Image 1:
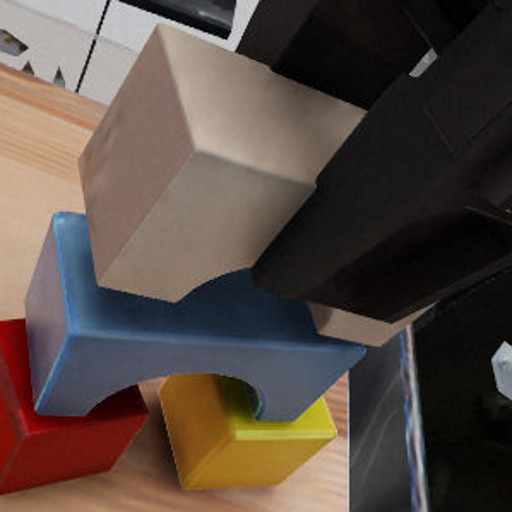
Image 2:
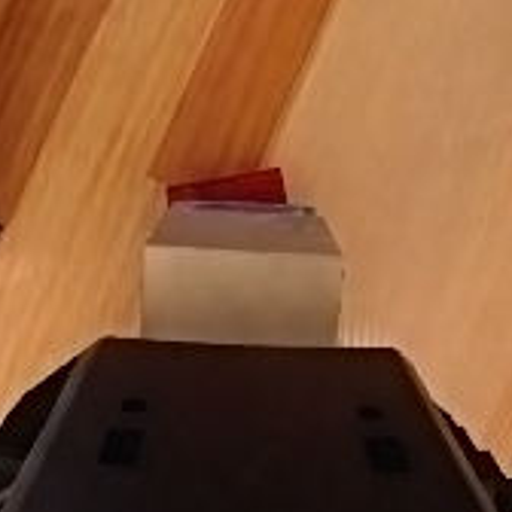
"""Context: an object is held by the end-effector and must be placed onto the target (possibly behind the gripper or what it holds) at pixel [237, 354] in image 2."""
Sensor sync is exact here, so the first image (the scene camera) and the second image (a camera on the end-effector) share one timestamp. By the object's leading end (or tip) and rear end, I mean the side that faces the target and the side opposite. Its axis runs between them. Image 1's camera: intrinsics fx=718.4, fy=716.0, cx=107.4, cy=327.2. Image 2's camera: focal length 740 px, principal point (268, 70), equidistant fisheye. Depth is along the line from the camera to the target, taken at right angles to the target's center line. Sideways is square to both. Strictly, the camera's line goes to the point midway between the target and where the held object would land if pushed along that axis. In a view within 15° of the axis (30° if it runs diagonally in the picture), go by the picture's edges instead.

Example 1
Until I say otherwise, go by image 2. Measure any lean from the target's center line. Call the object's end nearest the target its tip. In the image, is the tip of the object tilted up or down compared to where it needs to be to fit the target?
up
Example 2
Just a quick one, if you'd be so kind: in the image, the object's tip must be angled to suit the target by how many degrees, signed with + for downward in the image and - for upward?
+9.2°
